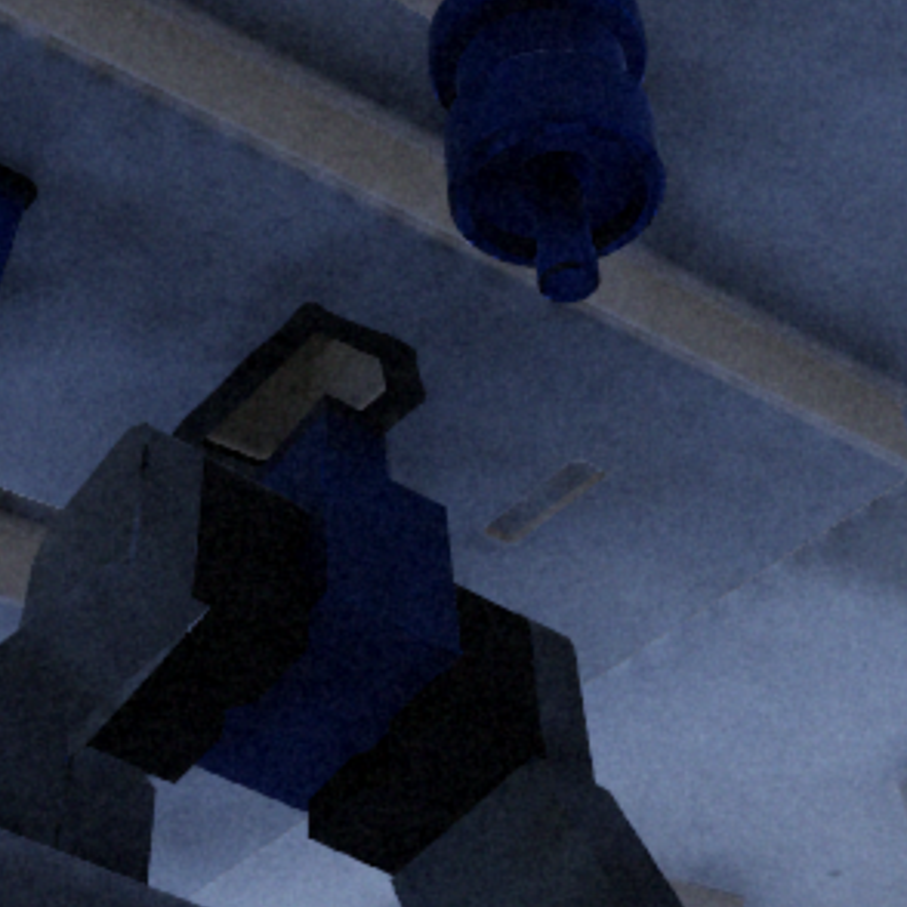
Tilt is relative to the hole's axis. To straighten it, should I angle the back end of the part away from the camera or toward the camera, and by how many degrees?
Away from the camera, 13 degrees
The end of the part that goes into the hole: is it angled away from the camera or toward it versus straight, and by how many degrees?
Away from the camera, 13°
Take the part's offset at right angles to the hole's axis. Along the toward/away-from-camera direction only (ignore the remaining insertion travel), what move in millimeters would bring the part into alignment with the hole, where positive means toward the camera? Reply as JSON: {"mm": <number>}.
{"mm": 3.5}
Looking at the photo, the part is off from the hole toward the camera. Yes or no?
No
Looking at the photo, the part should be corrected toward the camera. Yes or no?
Yes
